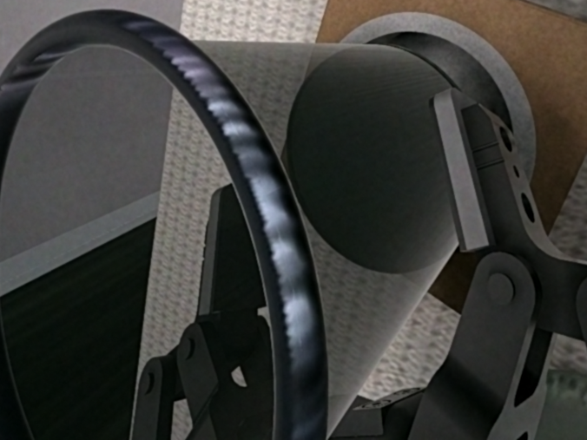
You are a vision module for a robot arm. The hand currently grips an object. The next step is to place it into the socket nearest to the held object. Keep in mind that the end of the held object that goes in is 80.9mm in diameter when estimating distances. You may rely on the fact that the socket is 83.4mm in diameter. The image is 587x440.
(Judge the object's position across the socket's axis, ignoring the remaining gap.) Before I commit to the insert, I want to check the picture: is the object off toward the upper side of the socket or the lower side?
It's off toward the lower side in the picture.
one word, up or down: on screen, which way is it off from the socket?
down
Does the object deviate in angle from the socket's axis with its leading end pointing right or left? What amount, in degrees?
3° right
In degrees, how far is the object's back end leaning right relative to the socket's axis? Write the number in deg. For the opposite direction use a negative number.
-3
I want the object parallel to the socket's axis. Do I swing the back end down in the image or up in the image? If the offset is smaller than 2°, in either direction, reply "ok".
Down
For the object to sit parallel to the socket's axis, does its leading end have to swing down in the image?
No
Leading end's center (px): [377, 152]
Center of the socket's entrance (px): [410, 130]
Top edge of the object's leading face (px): [382, 43]
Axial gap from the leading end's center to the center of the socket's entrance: 24.0 mm
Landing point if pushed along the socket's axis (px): [402, 133]
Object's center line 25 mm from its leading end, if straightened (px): [342, 178]
